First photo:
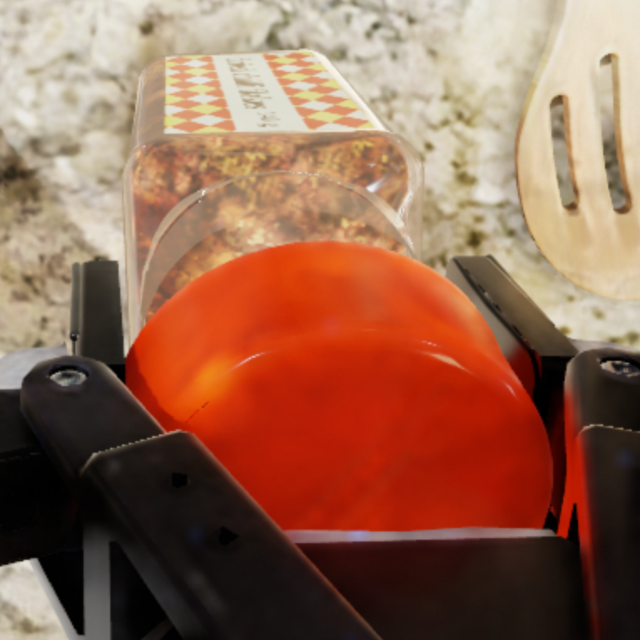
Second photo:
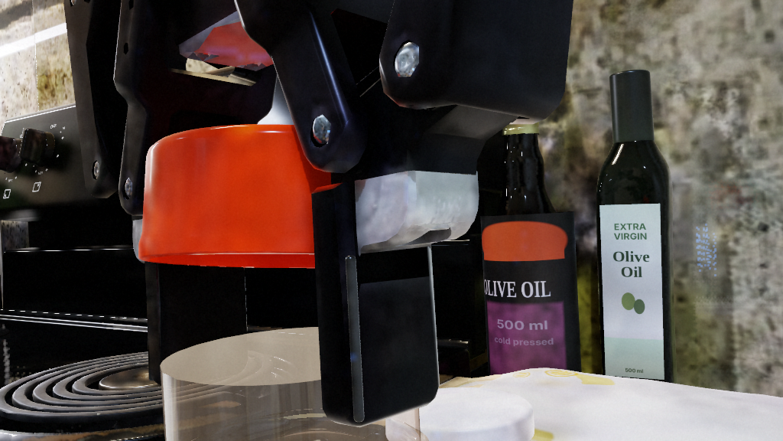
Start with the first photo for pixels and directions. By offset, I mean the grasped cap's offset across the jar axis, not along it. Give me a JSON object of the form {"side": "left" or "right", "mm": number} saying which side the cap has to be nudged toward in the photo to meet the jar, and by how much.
{"side": "right", "mm": 0.7}
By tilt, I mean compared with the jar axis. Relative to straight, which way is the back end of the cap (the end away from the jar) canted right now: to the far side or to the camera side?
Far side
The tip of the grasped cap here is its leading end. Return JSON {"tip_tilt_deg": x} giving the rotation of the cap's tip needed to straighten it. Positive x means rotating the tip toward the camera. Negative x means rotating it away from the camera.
{"tip_tilt_deg": -7}
